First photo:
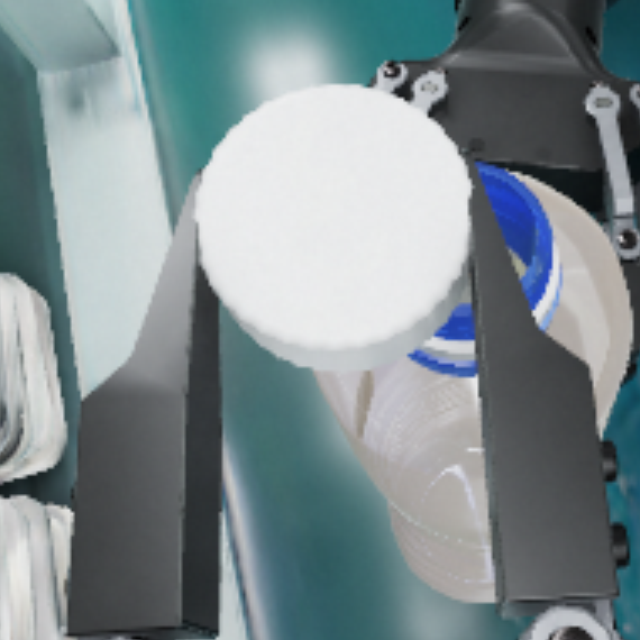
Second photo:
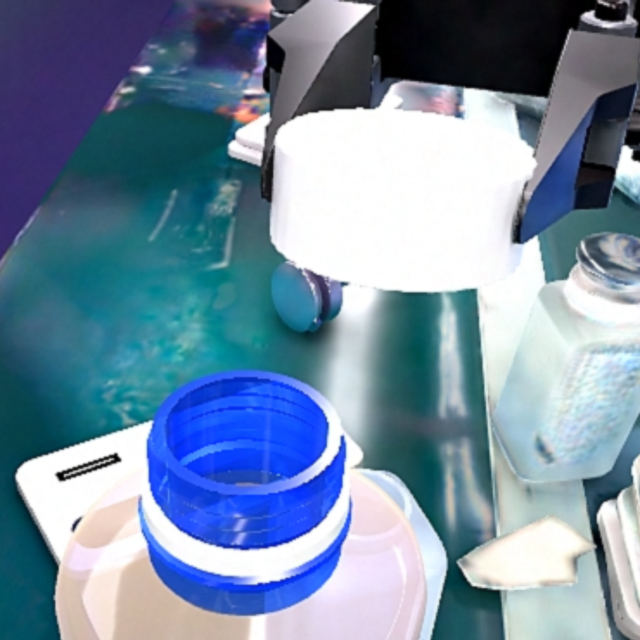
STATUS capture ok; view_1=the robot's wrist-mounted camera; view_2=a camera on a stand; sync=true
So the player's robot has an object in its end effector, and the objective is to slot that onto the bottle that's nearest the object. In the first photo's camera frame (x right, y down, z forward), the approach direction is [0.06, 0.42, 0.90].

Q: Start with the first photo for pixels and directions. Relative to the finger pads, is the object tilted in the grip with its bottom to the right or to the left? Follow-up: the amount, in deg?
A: 0°

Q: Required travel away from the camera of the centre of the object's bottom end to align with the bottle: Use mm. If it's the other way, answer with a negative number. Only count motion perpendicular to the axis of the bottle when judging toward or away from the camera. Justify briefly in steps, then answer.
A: The first photo: bottom at [344, 245], bottle at [462, 235]
The second photo: bottom at [395, 242], bottle at [247, 427]
Let g be the gap along the axis, d the offset away from the first photo's camera, and s the offset to the right in the first photo
s ≈ -18.5 mm
In the first photo it looks -0.1 mm out along the axis: 0.45 g + 0.89 d + 0.1 s = -0.1
In the second photo it looks 27.6 mm out along the axis: 0.75 g - 0.64 d + 0.15 s = 27.6
Solving: g = 29.5 mm, d = -12.9 mm
Answer: 12.9

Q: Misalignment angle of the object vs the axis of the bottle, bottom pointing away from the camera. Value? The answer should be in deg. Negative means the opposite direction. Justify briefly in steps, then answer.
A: Bottom at [344, 245]
10 mm back along its center line: [337, 222]
If it were straight, that would be at [333, 212]
The difference has a component of 10.5 px nearer to the camera
At about 6.57 px/mm, that's 10.5 / 6.57 = 1.6 mm
Its tail end leans asin(1.6 / 10) = 9° that way, so its bottom points further from the camera
Answer: 9

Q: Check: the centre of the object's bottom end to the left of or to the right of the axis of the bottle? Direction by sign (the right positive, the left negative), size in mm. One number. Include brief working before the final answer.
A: Bottom at [344, 245], bottle at [462, 235]
Gap along the axis ≈ 29.3 mm
Pushed straight on, it lands at [368, 322]
Its miss has a component of 108.3 px to the left
Scale that way ≈ 5.86 px/mm
Offset = 108.3 / 5.86 = 18.5 mm
Answer: -18.5
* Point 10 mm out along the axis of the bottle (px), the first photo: [460, 208]
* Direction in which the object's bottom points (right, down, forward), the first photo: [0.00, 0.28, 0.96]
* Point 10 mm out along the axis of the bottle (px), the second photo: [248, 377]
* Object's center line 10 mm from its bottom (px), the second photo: [403, 175]
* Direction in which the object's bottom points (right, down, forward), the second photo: [-0.07, 0.86, 0.51]
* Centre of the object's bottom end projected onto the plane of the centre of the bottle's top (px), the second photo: [374, 397]

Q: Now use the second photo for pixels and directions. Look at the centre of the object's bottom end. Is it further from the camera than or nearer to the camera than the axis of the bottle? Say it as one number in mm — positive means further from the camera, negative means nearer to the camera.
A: 10.2

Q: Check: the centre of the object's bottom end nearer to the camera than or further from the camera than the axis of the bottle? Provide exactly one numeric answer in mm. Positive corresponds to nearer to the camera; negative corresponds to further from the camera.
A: -10.2
